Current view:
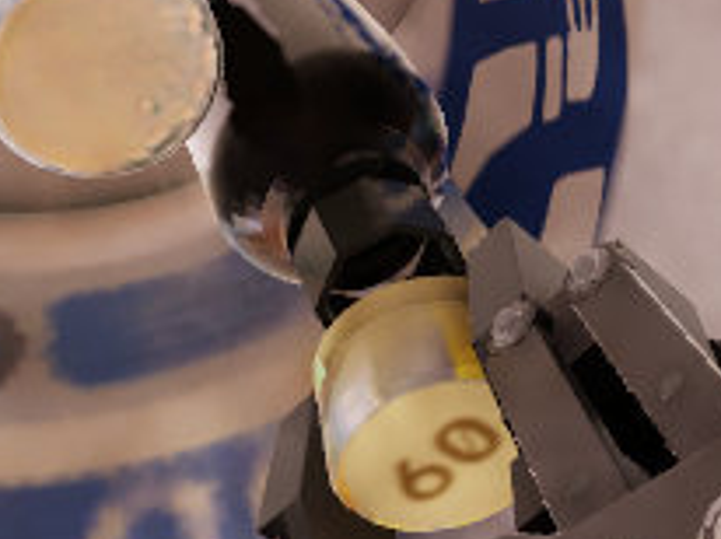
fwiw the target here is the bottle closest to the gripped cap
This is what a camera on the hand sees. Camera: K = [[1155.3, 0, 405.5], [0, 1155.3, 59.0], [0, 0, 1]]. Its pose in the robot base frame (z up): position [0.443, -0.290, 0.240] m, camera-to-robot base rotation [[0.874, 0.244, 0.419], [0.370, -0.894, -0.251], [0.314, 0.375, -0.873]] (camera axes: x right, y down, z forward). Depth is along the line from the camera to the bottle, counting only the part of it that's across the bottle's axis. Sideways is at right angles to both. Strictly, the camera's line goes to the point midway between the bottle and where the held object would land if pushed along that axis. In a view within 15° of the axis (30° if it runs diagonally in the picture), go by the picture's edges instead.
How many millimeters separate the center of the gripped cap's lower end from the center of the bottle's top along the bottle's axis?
14 mm
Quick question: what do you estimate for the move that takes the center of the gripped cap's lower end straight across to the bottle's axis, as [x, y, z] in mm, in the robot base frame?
[0.6, 0.3, 0.0]
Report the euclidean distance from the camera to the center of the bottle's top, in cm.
16.1 cm
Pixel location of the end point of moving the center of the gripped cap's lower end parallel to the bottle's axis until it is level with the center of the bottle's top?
(390, 295)
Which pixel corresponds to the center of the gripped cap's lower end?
(423, 356)
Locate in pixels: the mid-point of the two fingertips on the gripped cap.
(429, 360)
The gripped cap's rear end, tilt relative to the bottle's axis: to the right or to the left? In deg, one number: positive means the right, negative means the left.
-11.7
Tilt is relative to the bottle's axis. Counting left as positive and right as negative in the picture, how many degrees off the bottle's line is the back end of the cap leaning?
11.7°
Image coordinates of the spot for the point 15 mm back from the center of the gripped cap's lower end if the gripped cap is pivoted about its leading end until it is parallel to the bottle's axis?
(466, 434)
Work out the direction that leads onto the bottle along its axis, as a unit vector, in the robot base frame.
[0.00, 0.00, -1.00]
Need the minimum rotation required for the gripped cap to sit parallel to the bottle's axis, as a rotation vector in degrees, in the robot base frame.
[-10, 7, 0]
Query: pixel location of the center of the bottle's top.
(395, 294)
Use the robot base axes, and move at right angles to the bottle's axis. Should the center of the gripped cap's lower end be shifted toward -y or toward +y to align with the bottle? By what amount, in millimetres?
0 mm
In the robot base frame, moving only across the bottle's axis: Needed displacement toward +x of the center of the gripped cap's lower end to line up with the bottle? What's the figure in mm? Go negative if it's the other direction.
1
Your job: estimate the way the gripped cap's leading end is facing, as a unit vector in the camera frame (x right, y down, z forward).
[-0.14, -0.49, 0.86]
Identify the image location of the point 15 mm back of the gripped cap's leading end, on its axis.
(444, 448)
